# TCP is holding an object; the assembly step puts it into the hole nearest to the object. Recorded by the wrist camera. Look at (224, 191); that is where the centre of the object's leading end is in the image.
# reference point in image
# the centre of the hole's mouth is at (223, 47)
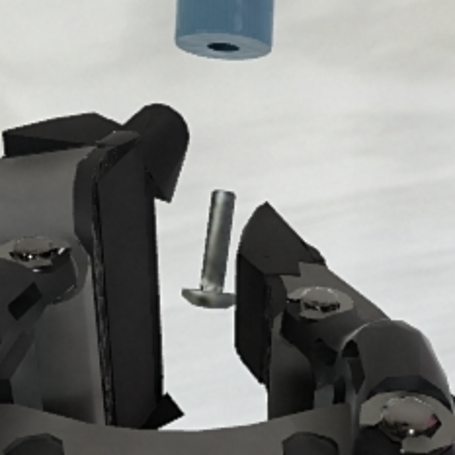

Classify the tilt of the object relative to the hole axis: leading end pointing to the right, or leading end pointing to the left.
right
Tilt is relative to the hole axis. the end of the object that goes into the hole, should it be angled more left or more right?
left
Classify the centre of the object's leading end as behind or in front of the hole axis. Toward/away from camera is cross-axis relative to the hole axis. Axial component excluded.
in front
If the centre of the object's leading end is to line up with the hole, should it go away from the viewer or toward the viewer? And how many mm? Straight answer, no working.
2.9 mm away
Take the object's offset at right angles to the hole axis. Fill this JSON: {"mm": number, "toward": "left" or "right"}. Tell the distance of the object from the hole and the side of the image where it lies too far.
{"mm": 1.6, "toward": "right"}
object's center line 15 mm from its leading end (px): (214, 267)
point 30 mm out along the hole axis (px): (215, 198)
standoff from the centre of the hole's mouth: 28.6 mm
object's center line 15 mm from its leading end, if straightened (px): (220, 267)
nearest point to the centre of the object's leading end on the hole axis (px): (216, 192)
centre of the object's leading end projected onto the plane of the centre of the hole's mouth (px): (231, 44)
